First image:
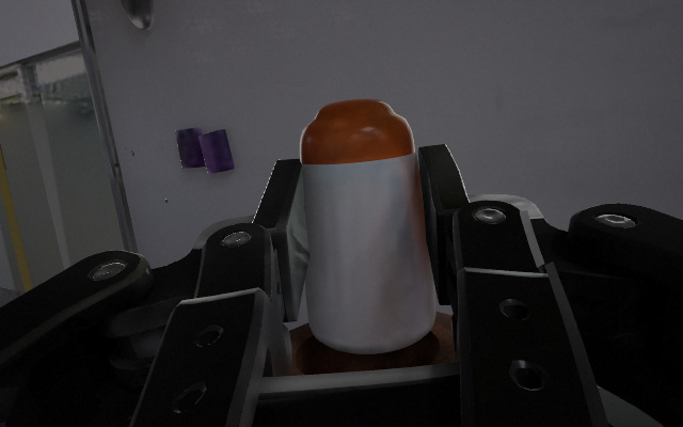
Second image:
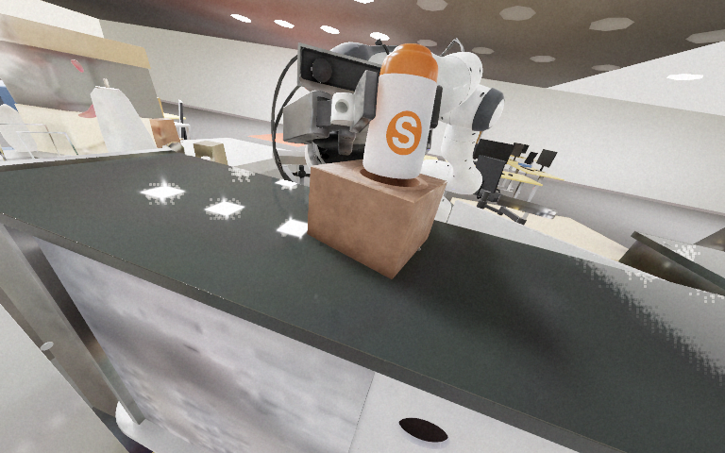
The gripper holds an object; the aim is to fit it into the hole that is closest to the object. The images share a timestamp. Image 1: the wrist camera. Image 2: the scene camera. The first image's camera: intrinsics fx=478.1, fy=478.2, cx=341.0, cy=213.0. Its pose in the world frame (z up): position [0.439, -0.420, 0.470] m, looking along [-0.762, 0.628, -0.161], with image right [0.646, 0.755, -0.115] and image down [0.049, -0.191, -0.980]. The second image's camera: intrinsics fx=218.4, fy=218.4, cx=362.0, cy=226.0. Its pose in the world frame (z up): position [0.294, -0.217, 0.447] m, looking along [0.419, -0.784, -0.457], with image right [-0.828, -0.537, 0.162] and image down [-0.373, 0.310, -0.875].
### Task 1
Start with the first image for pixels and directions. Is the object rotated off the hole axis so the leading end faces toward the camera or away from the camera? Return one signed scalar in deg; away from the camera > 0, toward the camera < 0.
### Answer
+3

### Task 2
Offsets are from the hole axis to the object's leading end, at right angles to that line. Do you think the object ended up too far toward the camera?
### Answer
No
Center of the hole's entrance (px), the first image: (366, 347)
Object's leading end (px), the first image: (372, 327)
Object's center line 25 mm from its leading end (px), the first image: (364, 239)
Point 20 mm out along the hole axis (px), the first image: (358, 274)
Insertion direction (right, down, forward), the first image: [0.11, 0.98, 0.16]
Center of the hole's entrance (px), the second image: (389, 176)
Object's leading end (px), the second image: (390, 173)
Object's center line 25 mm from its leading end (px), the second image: (398, 127)
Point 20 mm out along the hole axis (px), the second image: (397, 142)
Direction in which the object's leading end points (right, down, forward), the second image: [-0.13, 0.90, 0.42]
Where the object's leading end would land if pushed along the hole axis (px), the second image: (389, 178)
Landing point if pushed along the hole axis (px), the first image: (374, 339)

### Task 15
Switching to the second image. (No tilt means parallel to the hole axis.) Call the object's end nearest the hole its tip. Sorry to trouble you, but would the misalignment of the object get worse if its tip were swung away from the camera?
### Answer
No
